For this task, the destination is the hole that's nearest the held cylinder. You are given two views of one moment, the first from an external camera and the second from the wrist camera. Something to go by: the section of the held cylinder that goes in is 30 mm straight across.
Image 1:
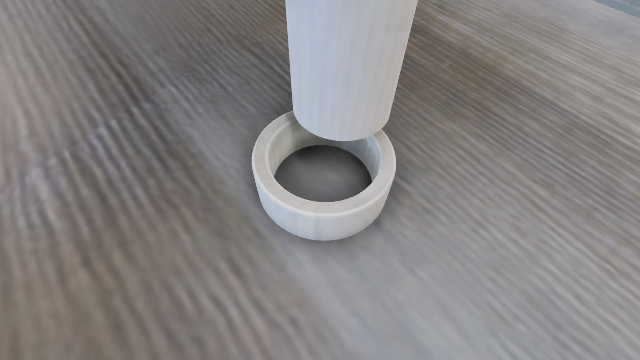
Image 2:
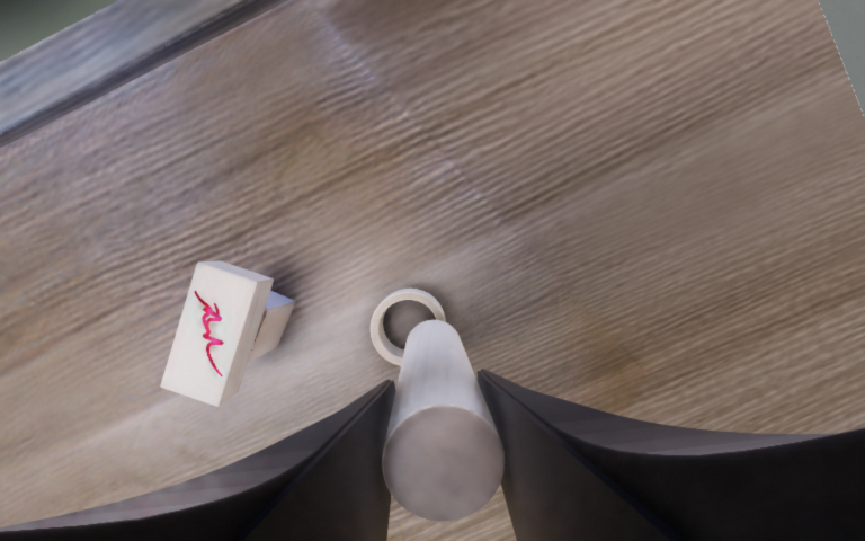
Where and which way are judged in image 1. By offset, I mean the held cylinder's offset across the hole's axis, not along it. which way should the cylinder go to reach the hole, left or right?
left
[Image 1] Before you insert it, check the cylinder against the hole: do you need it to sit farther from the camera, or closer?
Closer
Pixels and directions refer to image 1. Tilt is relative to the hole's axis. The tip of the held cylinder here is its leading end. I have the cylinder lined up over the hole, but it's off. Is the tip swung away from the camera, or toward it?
Toward the camera.
